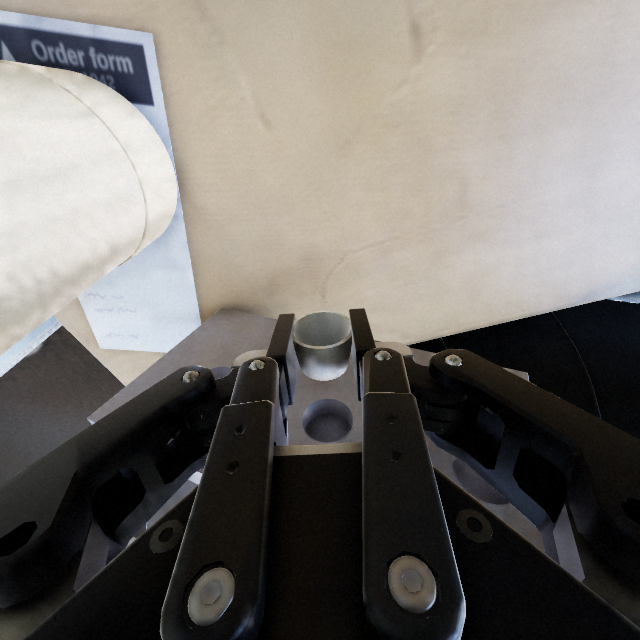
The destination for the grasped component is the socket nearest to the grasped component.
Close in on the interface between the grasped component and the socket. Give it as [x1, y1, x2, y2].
[220, 320, 400, 500]
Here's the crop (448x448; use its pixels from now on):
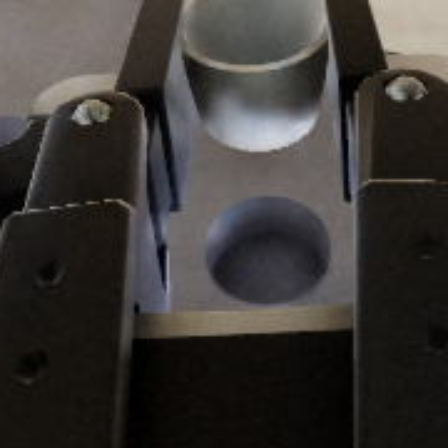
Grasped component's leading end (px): (259, 110)
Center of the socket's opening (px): (267, 246)
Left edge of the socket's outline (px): (203, 251)
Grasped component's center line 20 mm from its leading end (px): (253, 20)
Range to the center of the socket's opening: 15.5 cm
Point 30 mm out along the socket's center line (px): (258, 141)
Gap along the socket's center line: 32.0 mm
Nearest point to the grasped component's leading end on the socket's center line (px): (258, 133)
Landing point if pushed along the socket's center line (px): (268, 223)

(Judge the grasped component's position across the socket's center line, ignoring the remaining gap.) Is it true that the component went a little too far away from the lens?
Yes

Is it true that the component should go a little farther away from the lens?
No
